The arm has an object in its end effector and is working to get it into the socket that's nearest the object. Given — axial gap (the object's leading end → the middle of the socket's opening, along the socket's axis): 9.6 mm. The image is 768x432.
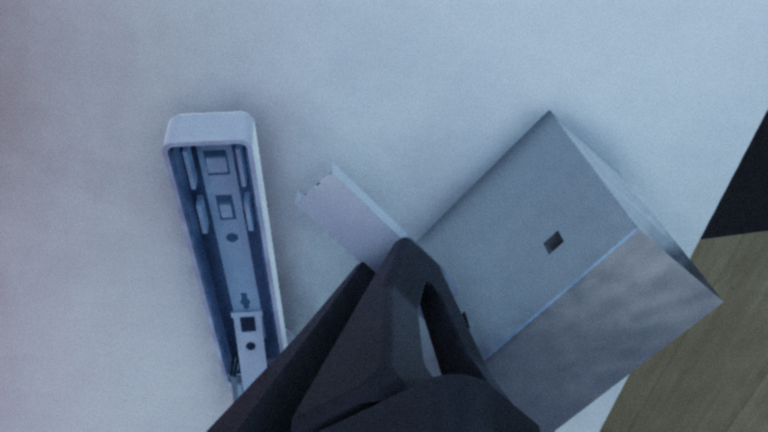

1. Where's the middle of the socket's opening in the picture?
[450, 334]
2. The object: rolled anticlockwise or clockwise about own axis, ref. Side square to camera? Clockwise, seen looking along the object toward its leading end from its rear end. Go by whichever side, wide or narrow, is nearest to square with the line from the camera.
Clockwise
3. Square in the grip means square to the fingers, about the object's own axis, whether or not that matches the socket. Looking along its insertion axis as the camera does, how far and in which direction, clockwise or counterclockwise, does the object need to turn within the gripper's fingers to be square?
It needs to turn 12° clockwise in the fingers.
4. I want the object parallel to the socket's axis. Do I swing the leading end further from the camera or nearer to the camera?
Nearer
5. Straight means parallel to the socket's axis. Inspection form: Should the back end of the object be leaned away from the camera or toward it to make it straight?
The back end should be leaned 3° away from the camera.
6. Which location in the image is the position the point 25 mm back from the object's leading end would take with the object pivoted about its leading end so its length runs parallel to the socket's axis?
[372, 255]
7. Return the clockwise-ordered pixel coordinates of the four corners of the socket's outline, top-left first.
[432, 340], [464, 311], [469, 328], [436, 358]
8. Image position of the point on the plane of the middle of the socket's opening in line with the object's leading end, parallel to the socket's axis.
[463, 315]
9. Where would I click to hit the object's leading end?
[439, 299]
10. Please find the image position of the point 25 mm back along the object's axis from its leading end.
[381, 245]
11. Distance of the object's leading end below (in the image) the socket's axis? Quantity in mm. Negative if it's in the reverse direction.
-6.6
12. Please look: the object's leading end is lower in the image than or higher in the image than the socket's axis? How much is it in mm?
6.6 mm higher
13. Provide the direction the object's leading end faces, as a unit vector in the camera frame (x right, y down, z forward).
[0.65, 0.63, 0.42]
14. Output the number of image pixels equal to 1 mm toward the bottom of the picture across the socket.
3.5
